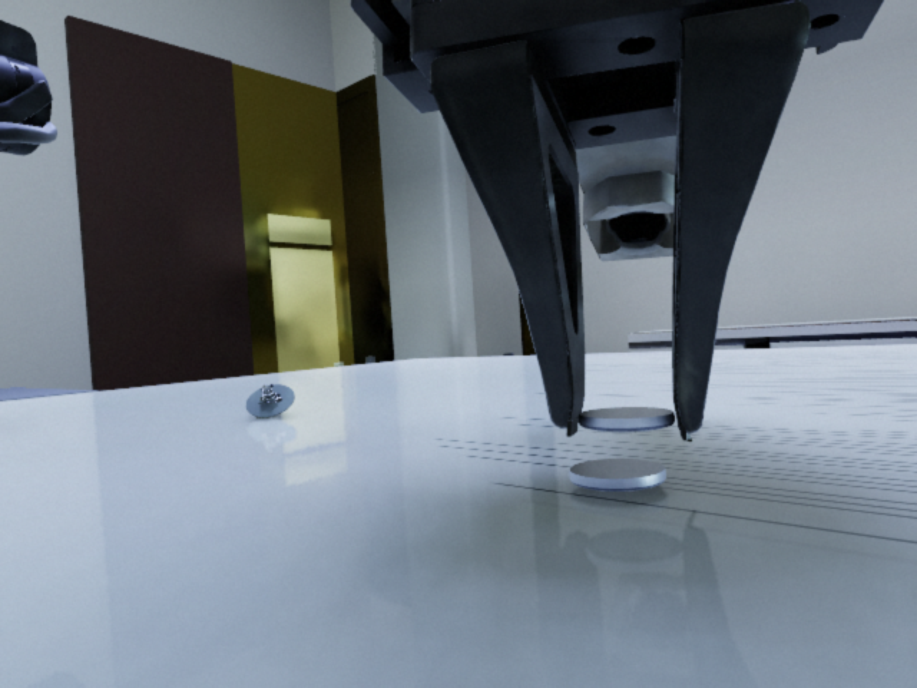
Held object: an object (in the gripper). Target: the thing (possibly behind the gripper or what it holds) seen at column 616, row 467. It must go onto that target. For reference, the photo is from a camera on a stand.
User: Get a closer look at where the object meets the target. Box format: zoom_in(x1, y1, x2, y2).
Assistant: zoom_in(540, 360, 730, 550)
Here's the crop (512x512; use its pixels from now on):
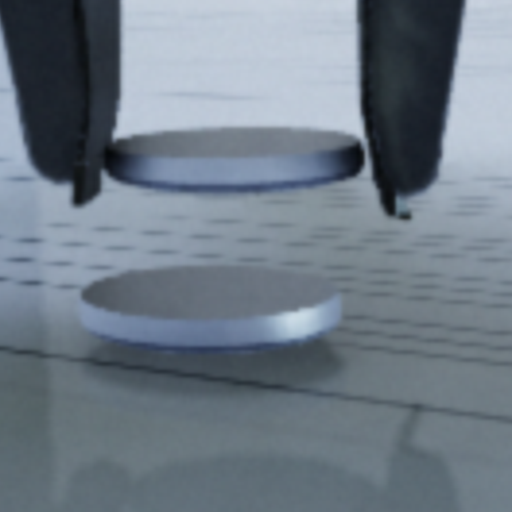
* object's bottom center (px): (233, 180)
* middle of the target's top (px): (206, 289)
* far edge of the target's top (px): (206, 263)
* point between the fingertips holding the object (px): (235, 178)
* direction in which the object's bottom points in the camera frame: [0.05, 1.00, 0.01]
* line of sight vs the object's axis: 82 degrees
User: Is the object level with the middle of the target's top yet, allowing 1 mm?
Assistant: no
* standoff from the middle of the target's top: 8.3 mm
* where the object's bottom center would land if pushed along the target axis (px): (239, 284)
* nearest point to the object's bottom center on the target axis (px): (200, 185)
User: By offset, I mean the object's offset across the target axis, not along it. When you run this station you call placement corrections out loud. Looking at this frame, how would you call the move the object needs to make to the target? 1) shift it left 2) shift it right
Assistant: 1
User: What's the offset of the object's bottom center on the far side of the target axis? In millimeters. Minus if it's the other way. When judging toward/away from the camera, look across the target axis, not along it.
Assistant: 1.9
